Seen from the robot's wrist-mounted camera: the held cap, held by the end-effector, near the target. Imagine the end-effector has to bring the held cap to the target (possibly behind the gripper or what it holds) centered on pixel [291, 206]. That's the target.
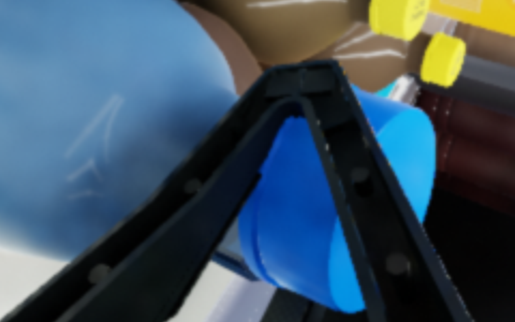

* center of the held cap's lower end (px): (311, 183)
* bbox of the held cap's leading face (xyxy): [238, 79, 365, 282]
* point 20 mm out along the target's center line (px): (370, 241)
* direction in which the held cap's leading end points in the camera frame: [-0.84, -0.30, 0.44]
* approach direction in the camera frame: [-0.87, -0.36, 0.33]
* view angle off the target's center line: 66°
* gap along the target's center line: 0.56 cm
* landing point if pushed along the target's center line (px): (288, 174)
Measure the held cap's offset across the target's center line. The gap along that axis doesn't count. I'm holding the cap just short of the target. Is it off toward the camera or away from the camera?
It's off toward the camera.
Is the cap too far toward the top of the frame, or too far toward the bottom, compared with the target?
Too far toward the top
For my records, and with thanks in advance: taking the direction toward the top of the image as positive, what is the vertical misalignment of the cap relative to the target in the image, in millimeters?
+6.1 mm
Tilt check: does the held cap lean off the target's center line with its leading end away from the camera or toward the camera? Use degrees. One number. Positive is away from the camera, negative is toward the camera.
7
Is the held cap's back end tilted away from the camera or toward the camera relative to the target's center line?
toward
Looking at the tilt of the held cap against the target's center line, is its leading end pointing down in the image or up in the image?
down
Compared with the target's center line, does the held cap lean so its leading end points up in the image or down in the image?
down
